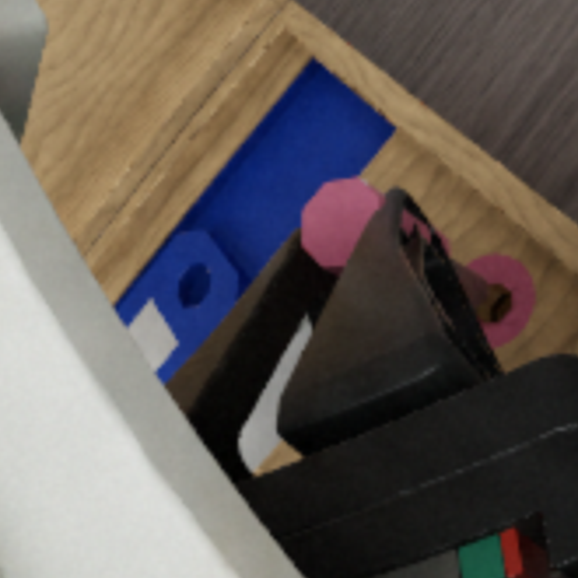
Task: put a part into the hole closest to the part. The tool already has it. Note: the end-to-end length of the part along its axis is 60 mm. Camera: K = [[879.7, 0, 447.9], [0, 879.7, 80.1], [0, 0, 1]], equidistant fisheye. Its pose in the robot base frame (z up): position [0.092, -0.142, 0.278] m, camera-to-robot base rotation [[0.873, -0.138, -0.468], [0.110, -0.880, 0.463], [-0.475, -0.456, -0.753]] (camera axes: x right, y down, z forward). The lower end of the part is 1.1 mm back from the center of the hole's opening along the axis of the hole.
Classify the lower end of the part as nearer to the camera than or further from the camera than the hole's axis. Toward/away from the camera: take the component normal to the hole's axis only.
further
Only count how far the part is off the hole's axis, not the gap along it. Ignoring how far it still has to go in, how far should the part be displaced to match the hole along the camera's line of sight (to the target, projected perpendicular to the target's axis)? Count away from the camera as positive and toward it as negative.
-3 mm
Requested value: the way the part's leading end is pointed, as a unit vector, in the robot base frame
[-0.09, 0.07, -0.99]
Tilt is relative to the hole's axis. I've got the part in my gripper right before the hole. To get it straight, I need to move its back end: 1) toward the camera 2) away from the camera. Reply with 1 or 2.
2
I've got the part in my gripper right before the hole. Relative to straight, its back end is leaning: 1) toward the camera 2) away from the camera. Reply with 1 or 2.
1
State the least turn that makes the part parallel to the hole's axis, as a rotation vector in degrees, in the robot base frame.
[-4, -5, 0]
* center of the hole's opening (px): [489, 301]
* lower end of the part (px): [477, 293]
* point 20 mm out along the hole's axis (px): [445, 276]
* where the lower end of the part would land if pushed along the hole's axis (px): [480, 294]
